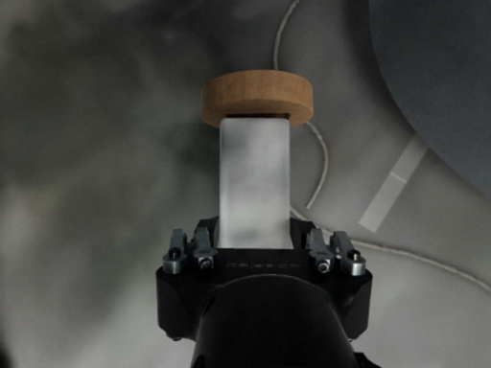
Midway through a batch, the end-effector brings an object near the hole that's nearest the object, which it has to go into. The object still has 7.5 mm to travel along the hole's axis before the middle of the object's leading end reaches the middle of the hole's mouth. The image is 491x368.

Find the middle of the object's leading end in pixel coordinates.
(254, 121)
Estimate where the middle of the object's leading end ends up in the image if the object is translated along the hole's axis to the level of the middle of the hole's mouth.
(254, 112)
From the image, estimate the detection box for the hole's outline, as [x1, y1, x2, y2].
[222, 112, 292, 124]
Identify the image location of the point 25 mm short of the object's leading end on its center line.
(254, 151)
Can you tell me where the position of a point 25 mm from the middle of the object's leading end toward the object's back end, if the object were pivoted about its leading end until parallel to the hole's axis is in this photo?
(255, 151)
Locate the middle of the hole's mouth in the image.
(256, 118)
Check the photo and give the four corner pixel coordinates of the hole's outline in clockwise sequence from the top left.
(222, 114), (292, 112), (286, 123), (226, 124)
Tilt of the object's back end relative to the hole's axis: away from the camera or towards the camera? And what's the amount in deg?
1° away
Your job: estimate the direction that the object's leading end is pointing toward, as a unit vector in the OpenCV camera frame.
[0.01, -1.00, 0.03]
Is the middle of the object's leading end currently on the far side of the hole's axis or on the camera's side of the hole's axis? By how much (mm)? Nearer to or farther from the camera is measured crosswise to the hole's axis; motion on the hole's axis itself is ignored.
Hard to tell from this view: probably between 27 mm to the camera's side and 14 mm to the camera's side. A closer look or another angle would help.
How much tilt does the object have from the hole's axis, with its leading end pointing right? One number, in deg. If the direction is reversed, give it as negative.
1
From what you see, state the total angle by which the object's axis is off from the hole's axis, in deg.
2
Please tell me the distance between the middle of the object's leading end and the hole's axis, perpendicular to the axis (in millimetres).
18
